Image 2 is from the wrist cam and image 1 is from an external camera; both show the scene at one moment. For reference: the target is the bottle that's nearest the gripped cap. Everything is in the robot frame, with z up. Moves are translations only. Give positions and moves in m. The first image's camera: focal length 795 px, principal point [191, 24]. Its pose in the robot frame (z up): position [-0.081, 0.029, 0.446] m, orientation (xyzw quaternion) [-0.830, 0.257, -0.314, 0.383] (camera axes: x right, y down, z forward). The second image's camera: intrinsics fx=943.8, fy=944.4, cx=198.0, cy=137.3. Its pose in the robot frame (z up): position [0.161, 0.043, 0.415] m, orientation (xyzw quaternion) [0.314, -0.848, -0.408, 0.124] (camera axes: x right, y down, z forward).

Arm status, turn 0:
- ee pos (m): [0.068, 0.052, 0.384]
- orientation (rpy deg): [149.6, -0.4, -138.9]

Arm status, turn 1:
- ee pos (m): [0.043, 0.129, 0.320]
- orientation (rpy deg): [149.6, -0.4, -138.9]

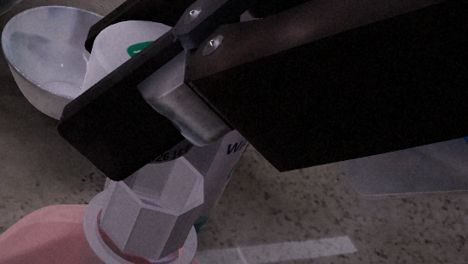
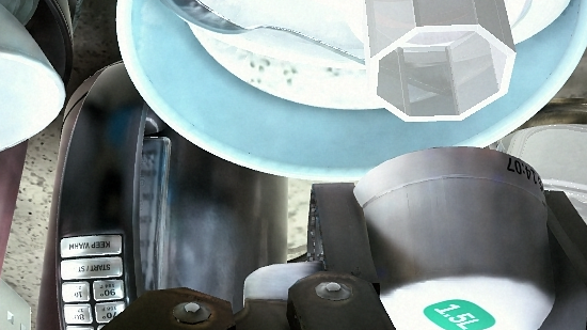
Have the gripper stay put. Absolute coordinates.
[0.043, 0.129, 0.320]
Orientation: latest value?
[149.6, -0.4, -138.9]
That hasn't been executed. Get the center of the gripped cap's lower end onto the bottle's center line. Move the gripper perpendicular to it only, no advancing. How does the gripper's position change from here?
[0.008, -0.008, 0.000]
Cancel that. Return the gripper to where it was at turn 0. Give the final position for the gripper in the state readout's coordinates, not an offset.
[0.068, 0.052, 0.384]
